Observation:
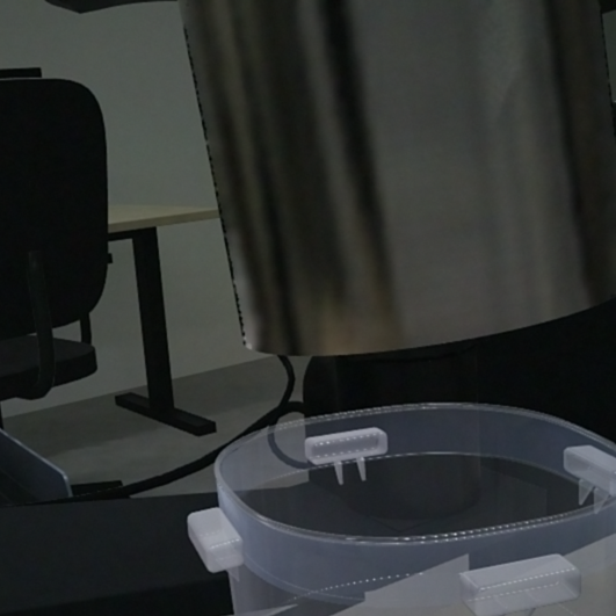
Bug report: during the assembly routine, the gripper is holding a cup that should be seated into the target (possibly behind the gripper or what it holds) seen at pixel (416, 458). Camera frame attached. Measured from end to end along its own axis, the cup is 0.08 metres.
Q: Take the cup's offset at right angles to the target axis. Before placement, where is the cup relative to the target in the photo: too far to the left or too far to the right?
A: It's too far to the right.
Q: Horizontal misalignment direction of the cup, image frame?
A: right
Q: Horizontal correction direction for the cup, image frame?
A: left
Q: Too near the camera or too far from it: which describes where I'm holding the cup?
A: Too near the camera.
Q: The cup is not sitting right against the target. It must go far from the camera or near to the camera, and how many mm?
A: Far from the camera, by 9.0 mm.
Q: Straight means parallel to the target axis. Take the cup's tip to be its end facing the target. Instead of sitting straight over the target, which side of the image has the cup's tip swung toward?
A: Right
